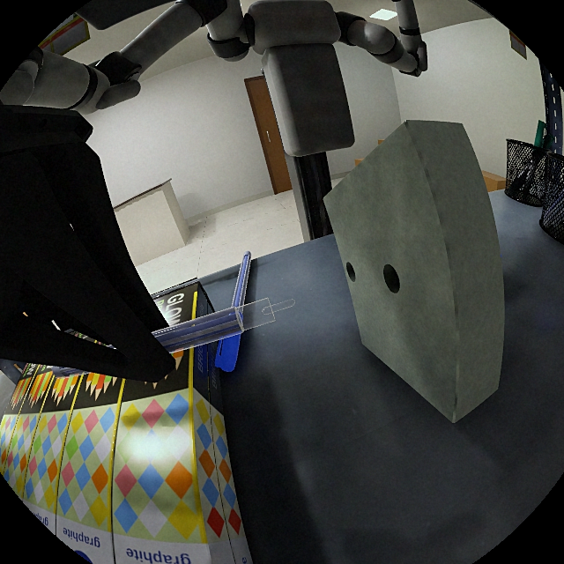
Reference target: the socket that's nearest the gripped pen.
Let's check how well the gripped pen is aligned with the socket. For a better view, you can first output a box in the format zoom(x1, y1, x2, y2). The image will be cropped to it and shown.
zoom(160, 160, 430, 430)
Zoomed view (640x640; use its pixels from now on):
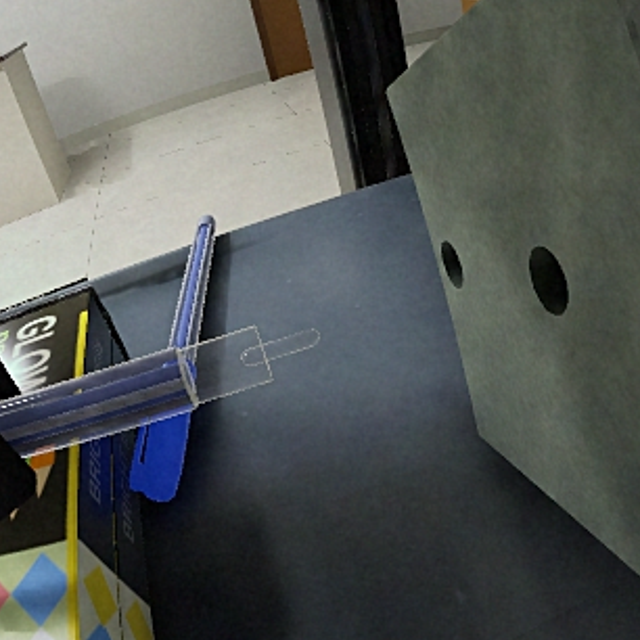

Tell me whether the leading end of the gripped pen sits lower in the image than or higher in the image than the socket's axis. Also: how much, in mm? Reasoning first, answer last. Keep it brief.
Leading end at x=319, y=334, socket at x=548, y=281
Gap along the axis ≈ 33.5 mm
Pushed straight in, it lands at x=537, y=261
Its miss has a component of 22.3 px toward the top of the picture
Scale that way ≈ 6.96 px/mm
Offset = 22.3 / 6.96 = 3.2 mm
=> 3.2 mm higher

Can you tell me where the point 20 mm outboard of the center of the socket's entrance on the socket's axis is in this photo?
x=423, y=325

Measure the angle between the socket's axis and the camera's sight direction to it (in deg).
62

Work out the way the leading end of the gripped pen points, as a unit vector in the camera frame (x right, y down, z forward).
[0.95, -0.31, 0.06]

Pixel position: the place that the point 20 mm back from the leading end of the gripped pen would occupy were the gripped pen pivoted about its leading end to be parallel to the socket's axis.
x=176, y=380

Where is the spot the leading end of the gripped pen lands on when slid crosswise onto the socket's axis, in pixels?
x=327, y=357
